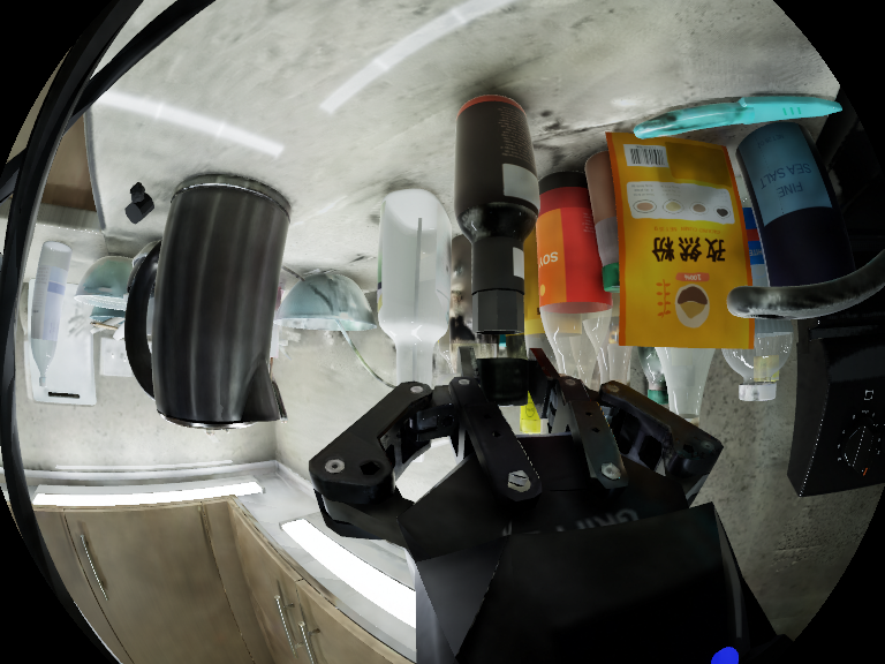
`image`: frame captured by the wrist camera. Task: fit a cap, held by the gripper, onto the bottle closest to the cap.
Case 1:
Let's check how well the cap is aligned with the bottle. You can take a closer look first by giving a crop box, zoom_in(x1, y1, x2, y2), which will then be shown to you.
zoom_in(430, 290, 560, 420)
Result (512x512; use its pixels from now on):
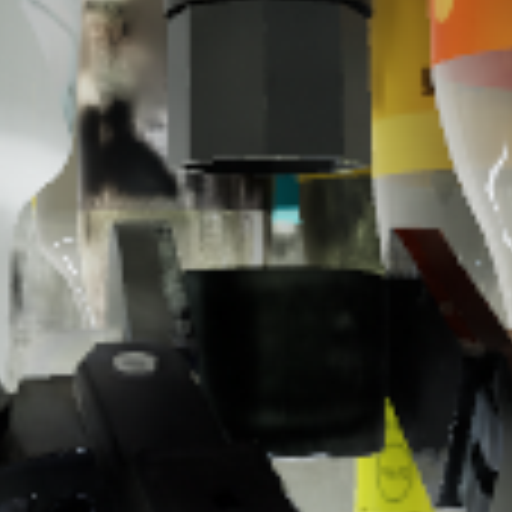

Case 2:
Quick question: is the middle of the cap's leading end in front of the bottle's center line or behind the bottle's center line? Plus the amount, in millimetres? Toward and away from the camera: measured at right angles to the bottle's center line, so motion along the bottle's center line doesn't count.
Hard to tell from this view: probably between 13.0 mm in front and 15.0 mm behind. A closer look or another angle would help.

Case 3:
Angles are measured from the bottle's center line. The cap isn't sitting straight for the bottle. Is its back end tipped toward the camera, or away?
Toward

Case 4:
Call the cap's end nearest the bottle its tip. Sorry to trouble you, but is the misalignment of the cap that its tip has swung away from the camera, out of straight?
Yes
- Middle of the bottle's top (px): (269, 167)
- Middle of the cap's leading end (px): (268, 278)
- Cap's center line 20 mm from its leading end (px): (268, 424)
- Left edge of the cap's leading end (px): (146, 279)
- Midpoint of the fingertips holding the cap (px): (271, 293)
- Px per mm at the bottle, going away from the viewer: 0.7

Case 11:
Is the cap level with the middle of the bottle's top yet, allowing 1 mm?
No
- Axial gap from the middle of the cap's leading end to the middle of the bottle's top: 15.3 mm
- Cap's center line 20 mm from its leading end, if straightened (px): (266, 423)
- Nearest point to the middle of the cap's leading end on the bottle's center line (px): (269, 278)
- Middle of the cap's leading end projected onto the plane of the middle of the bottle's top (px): (267, 167)
